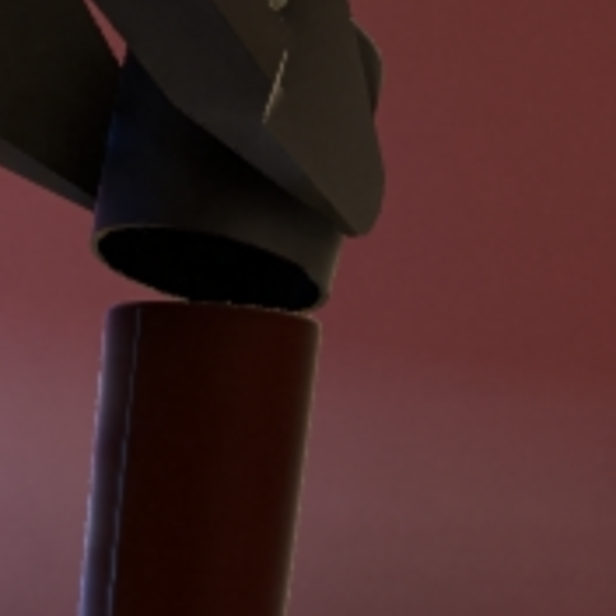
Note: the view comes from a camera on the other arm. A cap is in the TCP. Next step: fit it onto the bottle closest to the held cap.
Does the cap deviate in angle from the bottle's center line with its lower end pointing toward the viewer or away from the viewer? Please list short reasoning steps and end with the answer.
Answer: Lower end at (208, 273)
10 mm back along its center line: (229, 181)
If it were straight, that would be at (218, 176)
The difference has a component of 2.4 px away from the viewer
At about 1.71 px/mm, that's 2.4 / 1.71 = 1.4 mm
Its top leans asin(1.4 / 10) = 8° that way, so its lower end points toward the viewer
Final answer: Toward
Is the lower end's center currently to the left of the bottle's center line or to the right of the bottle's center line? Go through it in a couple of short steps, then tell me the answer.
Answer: Lower end at (208, 273), bottle at (213, 314)
Gap along the axis ≈ 4.2 mm
Pushed straight on, it lands at (204, 312)
Its miss has a component of 8.9 px to the left
Scale that way ≈ 7.79 px/mm
Offset = 8.9 / 7.79 = 1.1 mm
Final answer: Left
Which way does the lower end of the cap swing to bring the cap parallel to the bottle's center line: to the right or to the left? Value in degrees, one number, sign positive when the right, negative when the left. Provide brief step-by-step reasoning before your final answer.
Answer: Lower end at (208, 273)
10 mm back along its center line: (229, 181)
If it were straight, that would be at (218, 176)
The difference has a component of 11.0 px to the right
At about 8.15 px/mm, that's 11.0 / 8.15 = 1.3 mm
Its top leans asin(1.3 / 10) = 7° that way, so its lower end points to the left
Final answer: +7
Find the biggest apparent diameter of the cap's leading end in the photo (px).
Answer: 245 px
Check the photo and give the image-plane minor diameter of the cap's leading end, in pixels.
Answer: 74 px
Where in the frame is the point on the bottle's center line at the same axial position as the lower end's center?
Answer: (217, 275)
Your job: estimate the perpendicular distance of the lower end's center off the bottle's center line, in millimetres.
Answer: 2.0 mm
